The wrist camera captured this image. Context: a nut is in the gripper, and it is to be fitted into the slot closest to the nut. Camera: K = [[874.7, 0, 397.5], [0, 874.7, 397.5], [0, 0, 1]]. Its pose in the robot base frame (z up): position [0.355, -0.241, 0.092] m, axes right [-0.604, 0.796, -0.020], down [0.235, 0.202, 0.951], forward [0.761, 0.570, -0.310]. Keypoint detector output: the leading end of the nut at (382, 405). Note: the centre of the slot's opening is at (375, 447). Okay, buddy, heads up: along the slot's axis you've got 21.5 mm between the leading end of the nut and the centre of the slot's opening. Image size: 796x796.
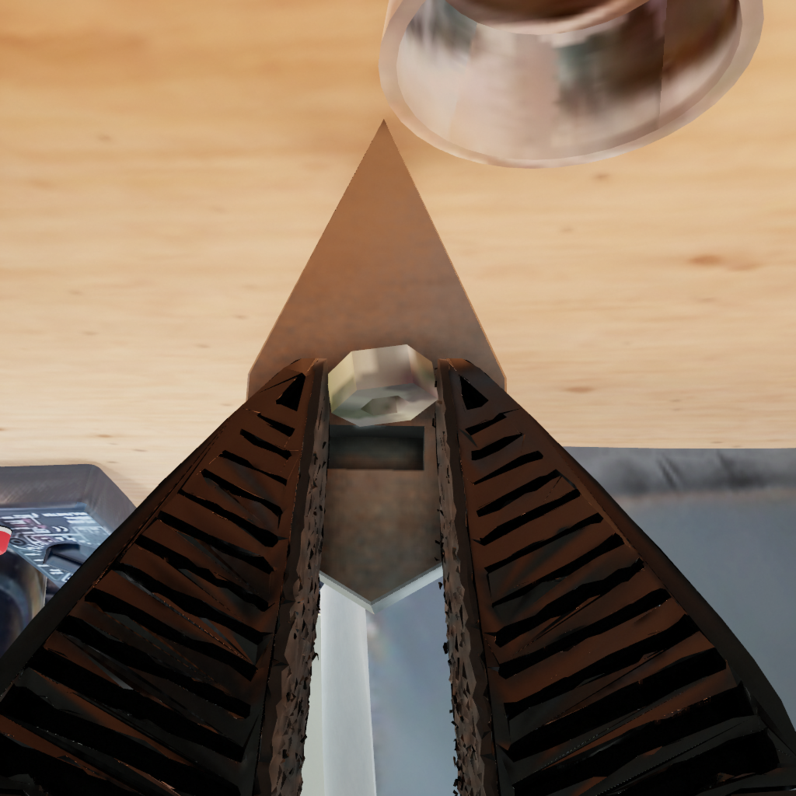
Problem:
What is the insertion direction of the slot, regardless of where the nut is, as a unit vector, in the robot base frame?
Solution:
[0.79, 0.61, 0.00]

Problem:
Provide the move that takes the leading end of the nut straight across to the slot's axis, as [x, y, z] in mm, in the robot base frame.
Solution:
[1.0, -1.3, -0.1]

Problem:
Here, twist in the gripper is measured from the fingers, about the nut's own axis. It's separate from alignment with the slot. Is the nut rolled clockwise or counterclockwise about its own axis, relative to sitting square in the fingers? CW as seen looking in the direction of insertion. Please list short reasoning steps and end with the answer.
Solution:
Across its leading end, its midline runs from (350, 409) to (414, 401)
Square in the fingers, that would run from (350, 405) to (414, 405)
So it's rolled about 8° counterclockwise
Answer: counterclockwise

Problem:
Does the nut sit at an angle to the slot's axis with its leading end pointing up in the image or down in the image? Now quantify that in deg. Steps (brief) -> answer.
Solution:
Leading end at (382, 405)
10 mm back along its center line: (382, 371)
If it were straight, that would be at (380, 379)
The difference has a component of 7.9 px up in the image
At about 8.09 px/mm, that's 7.9 / 8.09 = 1.0 mm
Its back end leans asin(1.0 / 10) = 6° that way, so its leading end points down in the image
Answer: down, 6 deg

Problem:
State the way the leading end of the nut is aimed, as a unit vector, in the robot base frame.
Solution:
[0.80, 0.59, 0.10]

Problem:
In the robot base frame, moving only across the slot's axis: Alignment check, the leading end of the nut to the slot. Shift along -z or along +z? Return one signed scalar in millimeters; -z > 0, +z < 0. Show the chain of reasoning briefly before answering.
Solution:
Move right ≈ -1.6 mm, along [-0.61, 0.79, -0.02]
Move down in the image ≈ -0.2 mm, along [-0.01, 0.02, 1.00]
z: -1.6 × -0.02 + -0.2 × 1.0 = -0.2 mm
Answer: +0.2

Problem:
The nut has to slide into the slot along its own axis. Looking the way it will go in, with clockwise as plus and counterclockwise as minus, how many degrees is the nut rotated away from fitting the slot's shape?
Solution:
-9°
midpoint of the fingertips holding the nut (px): (382, 372)
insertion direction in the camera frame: [0.00, 0.31, 0.95]
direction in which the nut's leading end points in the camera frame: [-0.01, 0.40, 0.92]
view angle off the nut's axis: 23 deg
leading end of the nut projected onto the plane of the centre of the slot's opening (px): (385, 448)
